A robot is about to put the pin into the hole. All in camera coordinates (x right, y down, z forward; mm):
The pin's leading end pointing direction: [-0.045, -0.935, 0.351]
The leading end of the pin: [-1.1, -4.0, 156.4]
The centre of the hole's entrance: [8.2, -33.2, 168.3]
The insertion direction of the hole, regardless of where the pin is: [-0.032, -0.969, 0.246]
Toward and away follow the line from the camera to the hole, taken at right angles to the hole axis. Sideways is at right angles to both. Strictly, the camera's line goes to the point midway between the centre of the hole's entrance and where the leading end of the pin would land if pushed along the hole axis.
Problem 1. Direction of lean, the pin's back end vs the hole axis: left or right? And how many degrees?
right, 1°
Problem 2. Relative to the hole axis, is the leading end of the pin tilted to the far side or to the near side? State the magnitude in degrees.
far side, 6°
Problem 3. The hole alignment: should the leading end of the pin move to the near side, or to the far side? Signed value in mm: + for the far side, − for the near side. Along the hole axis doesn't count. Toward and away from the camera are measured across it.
5
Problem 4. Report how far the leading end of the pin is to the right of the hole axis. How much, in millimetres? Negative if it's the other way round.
-10
